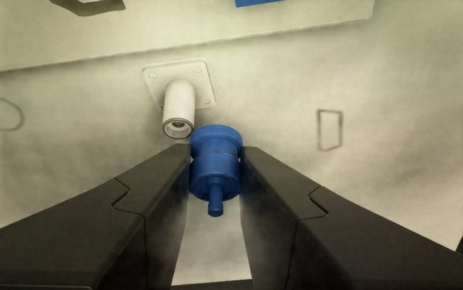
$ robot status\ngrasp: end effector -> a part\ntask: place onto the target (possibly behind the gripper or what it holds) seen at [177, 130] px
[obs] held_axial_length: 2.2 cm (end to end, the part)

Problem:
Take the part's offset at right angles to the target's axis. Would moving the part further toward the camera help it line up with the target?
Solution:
Yes
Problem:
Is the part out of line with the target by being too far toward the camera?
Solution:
No
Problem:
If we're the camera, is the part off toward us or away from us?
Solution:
away from us
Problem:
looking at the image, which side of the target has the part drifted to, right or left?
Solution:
right
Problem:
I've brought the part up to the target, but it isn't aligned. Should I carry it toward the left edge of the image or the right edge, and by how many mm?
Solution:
The left edge, 10.1 mm
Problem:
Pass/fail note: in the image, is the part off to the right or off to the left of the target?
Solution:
Off to the right
